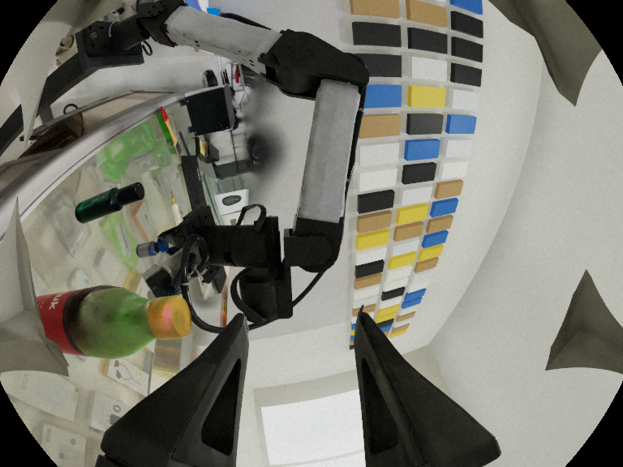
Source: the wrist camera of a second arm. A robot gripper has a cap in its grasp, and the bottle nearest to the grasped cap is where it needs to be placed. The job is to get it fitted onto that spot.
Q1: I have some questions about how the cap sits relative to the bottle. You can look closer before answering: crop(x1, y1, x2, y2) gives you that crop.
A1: crop(110, 210, 210, 310)
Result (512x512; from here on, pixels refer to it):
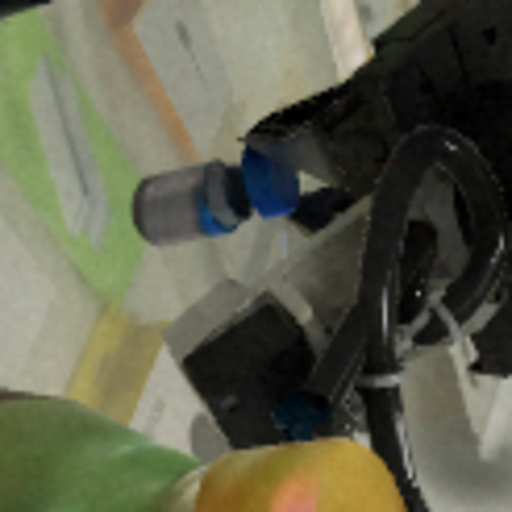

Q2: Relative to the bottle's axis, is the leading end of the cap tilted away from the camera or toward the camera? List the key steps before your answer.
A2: If it were straight, the cap would be seen about 59° from end-on
It's seen about 66° from end-on
Its rear end leans 66 - 59 = 7° away from the camera, so its leading end points toward the camera
=> Toward

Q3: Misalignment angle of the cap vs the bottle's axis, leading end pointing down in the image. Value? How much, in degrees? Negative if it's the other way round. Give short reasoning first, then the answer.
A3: Leading end at (259, 180)
10 mm back along its center line: (285, 173)
If it were straight, that would be at (283, 175)
The difference has a component of 0.9 px up in the image
At about 3.08 px/mm, that's 0.9 / 3.08 = 0.3 mm
Its rear end leans asin(0.3 / 10) = 2° that way, so its leading end points down in the image
=> 2

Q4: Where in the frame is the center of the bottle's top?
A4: (238, 193)

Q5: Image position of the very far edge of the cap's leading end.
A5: (274, 177)

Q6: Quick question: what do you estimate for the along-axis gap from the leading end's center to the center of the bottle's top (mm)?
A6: 8.7 mm
